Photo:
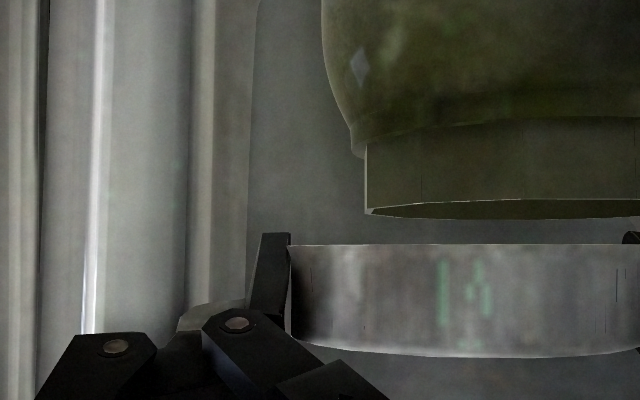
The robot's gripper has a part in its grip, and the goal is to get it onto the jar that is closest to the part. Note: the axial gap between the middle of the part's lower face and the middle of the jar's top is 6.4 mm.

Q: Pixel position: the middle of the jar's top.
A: [527, 213]
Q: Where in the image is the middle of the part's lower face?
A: [459, 244]
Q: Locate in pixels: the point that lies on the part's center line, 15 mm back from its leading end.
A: [460, 314]
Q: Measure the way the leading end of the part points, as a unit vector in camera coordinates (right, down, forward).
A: [0.00, -1.00, 0.07]
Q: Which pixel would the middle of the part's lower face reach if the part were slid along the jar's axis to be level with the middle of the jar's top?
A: [459, 214]
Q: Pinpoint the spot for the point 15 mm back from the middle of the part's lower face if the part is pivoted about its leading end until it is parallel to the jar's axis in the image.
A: [460, 314]
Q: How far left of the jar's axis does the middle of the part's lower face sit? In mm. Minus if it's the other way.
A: +14.0
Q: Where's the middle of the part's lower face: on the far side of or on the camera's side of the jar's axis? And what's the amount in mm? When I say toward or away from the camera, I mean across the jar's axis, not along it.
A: Unclear from this view: probably between 1.0 mm to the camera's side and 12.0 mm to the far side. A closer look or another angle would help.
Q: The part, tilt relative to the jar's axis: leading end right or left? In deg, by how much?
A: left, 0.2 degrees
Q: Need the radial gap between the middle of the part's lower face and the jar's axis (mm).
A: 14.6 mm
